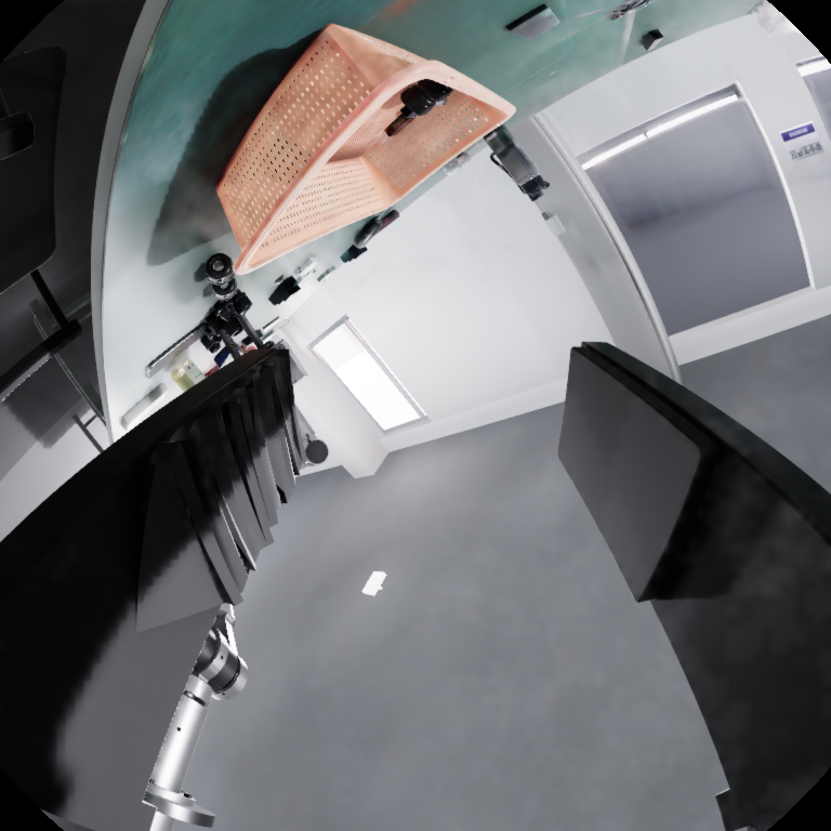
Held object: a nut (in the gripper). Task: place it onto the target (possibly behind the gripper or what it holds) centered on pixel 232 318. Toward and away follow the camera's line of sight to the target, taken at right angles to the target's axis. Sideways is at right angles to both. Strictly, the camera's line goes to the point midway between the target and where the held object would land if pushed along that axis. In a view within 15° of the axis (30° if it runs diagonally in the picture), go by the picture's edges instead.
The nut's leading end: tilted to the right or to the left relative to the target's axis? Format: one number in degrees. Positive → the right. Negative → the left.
6
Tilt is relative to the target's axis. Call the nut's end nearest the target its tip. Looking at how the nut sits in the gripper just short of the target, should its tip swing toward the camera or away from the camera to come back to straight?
Its tip should swing 6° toward the camera.
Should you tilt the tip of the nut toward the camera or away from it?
toward
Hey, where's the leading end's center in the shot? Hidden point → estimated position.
[231, 322]
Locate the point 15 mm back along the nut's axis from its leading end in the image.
[235, 328]
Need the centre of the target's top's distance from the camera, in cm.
78.7 cm
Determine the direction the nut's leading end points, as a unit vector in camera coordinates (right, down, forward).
[-0.55, -0.81, -0.20]
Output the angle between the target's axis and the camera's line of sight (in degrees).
80
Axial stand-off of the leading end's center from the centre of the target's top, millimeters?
5.2 mm
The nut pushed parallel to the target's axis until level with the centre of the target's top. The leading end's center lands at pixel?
[229, 320]
